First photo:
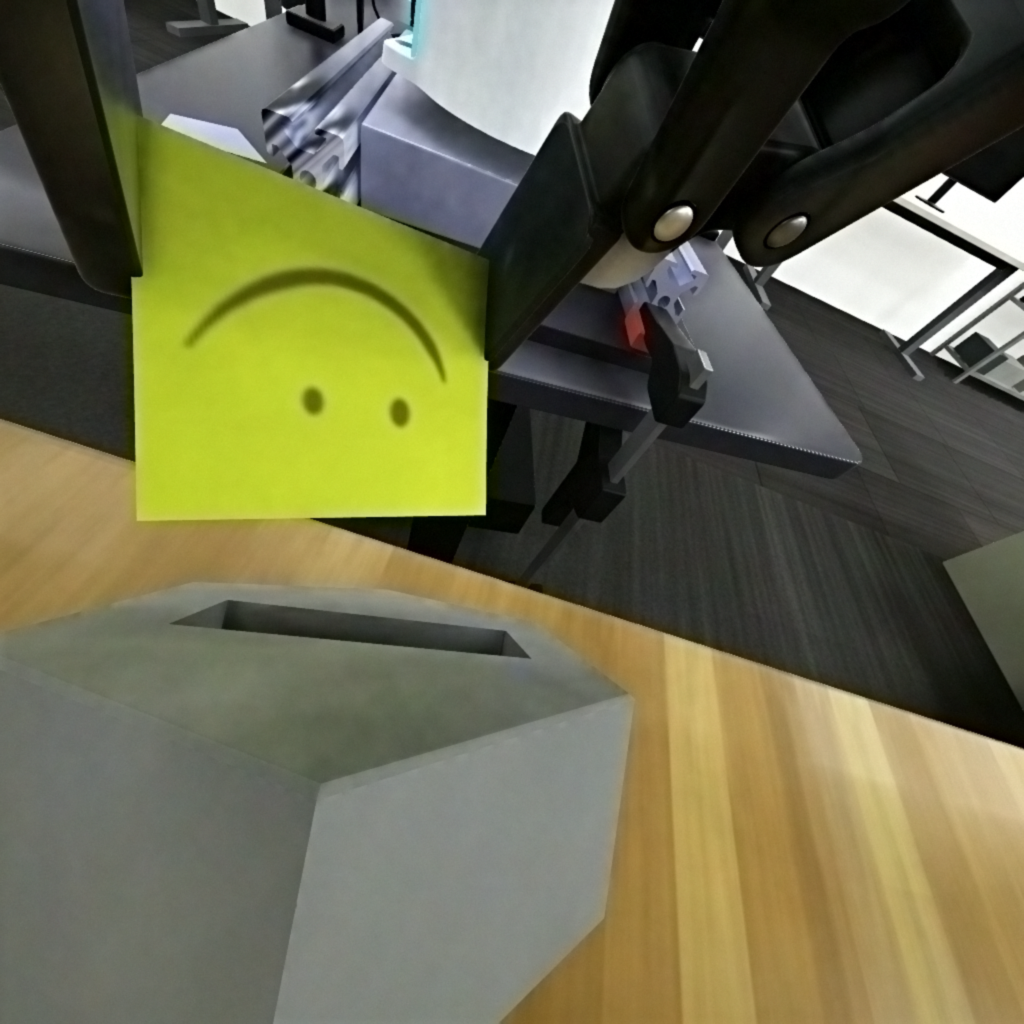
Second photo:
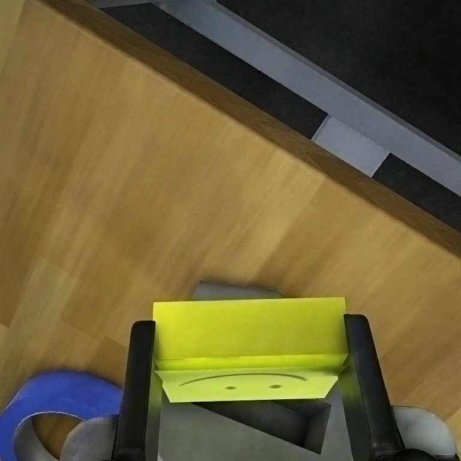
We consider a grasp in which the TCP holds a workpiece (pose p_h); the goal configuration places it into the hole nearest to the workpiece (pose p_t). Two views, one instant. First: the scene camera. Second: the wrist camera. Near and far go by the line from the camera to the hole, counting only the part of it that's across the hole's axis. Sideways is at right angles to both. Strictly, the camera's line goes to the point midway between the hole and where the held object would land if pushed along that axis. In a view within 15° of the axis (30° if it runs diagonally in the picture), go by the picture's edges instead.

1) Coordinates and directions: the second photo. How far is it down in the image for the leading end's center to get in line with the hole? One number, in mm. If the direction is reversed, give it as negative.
4.4
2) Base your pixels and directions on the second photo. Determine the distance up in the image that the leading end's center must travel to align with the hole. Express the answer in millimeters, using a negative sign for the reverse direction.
-4.4
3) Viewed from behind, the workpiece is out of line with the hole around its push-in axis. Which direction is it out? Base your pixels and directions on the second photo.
Counterclockwise
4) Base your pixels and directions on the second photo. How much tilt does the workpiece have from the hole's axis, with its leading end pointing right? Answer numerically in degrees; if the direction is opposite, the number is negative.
11
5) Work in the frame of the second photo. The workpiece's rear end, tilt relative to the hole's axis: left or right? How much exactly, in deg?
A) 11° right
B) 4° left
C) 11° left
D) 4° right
C
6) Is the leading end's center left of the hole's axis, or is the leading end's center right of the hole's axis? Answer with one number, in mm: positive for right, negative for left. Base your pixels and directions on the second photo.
-8.5
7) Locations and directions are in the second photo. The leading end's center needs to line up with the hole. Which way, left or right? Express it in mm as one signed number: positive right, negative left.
8.5
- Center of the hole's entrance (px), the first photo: (374, 628)
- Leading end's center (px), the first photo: (340, 515)
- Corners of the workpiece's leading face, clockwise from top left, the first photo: (136, 520), (157, 516), (450, 513), (486, 515)
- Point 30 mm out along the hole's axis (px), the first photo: (404, 466)
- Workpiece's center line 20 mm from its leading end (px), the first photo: (339, 405)
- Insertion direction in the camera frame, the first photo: [-0.17, 0.98, -0.08]
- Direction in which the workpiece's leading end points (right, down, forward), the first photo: [-0.01, 1.00, 0.02]
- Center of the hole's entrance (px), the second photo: (258, 402)
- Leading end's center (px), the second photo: (246, 376)
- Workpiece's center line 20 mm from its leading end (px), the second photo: (247, 359)
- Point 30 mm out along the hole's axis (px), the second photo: (279, 382)
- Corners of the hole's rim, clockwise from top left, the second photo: (199, 352), (331, 404), (320, 454), (181, 399)
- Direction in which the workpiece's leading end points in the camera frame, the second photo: [0.01, 0.50, 0.86]
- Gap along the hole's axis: 18.9 mm
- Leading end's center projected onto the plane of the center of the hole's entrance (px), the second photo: (235, 389)
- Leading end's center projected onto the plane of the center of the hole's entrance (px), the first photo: (319, 620)
